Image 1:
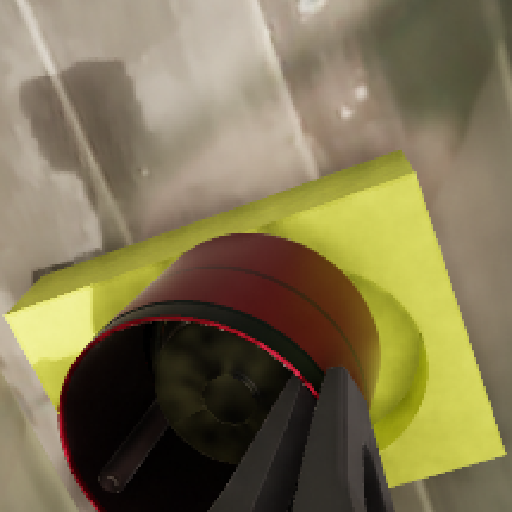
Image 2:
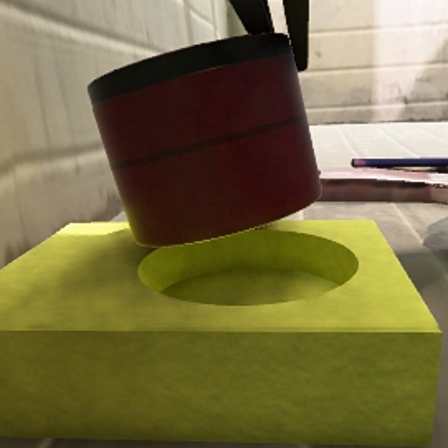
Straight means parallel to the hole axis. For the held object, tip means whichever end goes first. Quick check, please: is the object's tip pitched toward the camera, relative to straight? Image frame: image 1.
Yes
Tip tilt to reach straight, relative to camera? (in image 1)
2.3° away from the camera.
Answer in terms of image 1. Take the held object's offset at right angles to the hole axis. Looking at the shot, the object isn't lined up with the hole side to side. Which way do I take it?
Right
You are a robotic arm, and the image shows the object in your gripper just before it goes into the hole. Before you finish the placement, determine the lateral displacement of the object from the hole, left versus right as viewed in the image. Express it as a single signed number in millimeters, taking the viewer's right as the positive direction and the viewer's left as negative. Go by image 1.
-15 mm
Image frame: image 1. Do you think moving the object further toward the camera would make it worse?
Yes
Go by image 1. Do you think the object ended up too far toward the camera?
Yes
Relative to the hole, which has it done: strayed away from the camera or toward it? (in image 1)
toward
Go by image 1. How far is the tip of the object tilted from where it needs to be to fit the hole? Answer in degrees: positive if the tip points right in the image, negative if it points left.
+12.6°
